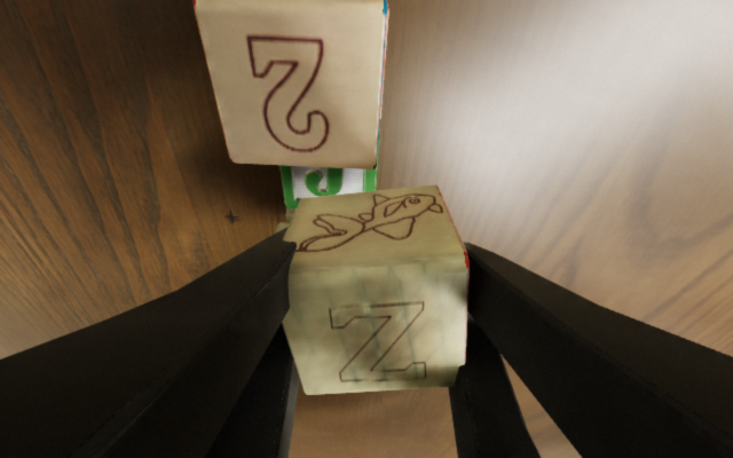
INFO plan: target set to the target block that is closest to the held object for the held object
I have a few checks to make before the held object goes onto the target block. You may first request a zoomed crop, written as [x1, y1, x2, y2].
[150, 28, 580, 458]
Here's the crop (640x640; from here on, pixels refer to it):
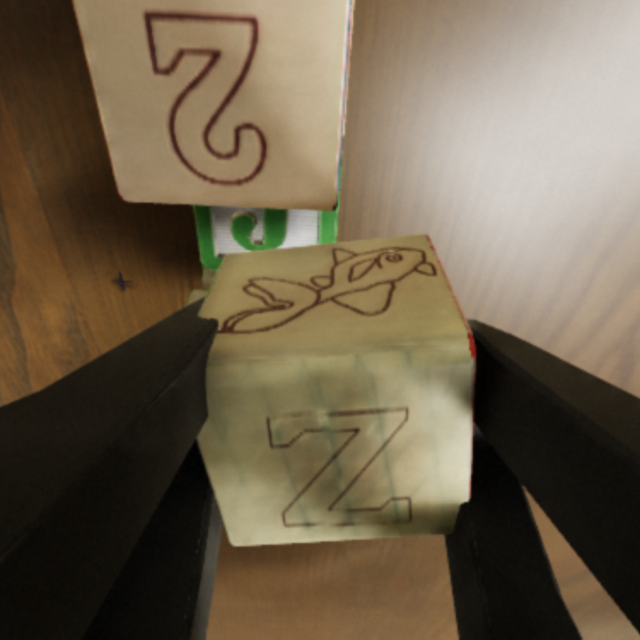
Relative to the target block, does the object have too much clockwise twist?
No.
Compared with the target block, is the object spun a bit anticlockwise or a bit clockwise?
anticlockwise
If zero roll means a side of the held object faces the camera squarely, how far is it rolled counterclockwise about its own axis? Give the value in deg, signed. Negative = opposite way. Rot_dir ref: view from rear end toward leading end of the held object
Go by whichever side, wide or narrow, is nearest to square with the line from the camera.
+5
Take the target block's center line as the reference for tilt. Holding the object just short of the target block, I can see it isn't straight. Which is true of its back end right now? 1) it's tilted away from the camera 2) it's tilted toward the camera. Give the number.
2
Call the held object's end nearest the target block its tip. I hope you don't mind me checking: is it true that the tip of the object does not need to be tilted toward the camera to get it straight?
No
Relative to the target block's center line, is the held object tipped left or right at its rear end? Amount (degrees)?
1° left
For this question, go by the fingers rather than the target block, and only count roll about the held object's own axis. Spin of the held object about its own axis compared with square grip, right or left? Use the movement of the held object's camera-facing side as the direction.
Left
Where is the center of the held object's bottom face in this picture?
[335, 323]
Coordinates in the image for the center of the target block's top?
[265, 216]
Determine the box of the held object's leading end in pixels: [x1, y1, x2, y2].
[226, 229, 429, 399]
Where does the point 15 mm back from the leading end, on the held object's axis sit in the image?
[335, 381]
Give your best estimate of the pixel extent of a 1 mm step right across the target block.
4.8
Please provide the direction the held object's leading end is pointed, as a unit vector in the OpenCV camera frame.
[0.02, -0.49, 0.87]
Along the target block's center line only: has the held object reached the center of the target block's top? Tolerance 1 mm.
No
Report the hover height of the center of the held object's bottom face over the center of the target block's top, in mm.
30.6
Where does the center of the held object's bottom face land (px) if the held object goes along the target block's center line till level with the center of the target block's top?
[335, 226]
